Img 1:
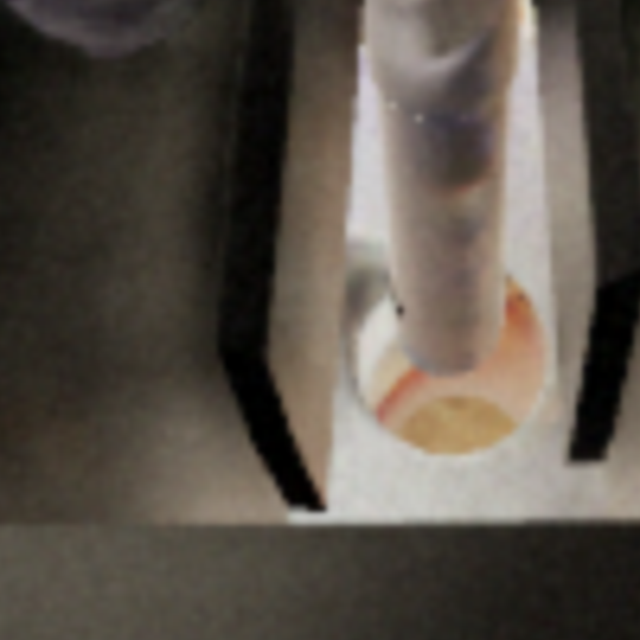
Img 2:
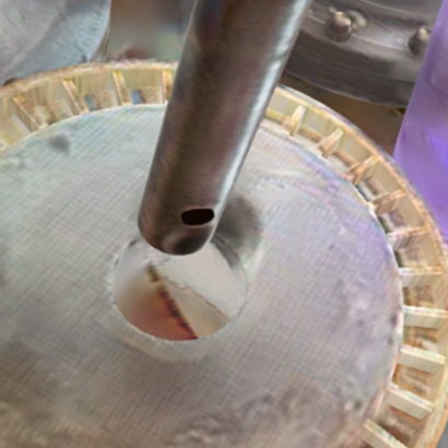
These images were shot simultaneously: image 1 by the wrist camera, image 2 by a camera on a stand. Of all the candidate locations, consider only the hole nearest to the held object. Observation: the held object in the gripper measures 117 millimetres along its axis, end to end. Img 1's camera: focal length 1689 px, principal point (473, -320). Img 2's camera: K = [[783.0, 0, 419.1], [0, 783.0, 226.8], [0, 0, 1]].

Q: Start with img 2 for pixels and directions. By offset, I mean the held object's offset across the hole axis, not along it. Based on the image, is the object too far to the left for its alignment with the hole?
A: Yes
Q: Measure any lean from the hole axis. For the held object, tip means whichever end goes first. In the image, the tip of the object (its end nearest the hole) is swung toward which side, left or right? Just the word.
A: left
